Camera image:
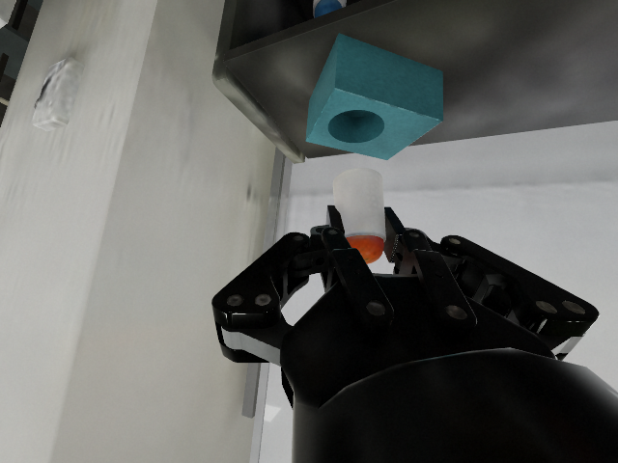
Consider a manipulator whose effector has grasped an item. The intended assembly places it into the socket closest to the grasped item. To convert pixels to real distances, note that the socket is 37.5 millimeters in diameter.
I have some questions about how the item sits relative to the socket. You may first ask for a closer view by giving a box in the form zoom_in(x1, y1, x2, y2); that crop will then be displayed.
zoom_in(260, 60, 480, 280)
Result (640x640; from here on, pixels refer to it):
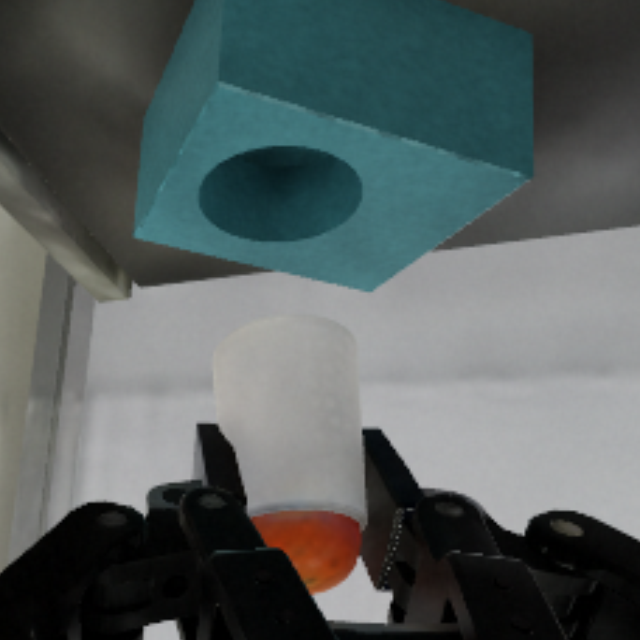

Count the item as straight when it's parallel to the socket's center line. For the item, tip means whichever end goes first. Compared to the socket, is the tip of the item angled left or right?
Left.

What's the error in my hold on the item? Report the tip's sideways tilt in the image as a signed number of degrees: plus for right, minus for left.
-5°

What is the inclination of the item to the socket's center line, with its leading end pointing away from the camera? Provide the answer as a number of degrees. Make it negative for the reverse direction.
11

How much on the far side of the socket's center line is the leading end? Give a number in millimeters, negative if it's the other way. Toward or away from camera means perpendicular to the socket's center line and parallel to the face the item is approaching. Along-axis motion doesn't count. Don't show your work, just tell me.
14

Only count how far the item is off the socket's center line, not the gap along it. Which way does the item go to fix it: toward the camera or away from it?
Toward the camera, 14 mm.

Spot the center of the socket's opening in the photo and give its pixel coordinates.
[278, 199]

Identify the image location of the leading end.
[283, 353]

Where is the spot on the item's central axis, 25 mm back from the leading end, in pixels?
[289, 446]

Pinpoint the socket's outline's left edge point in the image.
[198, 201]

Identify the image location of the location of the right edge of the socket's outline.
[362, 197]

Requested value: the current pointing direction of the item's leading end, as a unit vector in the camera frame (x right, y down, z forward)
[0.02, -0.93, 0.36]

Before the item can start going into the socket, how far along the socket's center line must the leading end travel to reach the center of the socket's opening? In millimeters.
32 mm

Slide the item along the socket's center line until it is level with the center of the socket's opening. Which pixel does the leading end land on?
[289, 231]
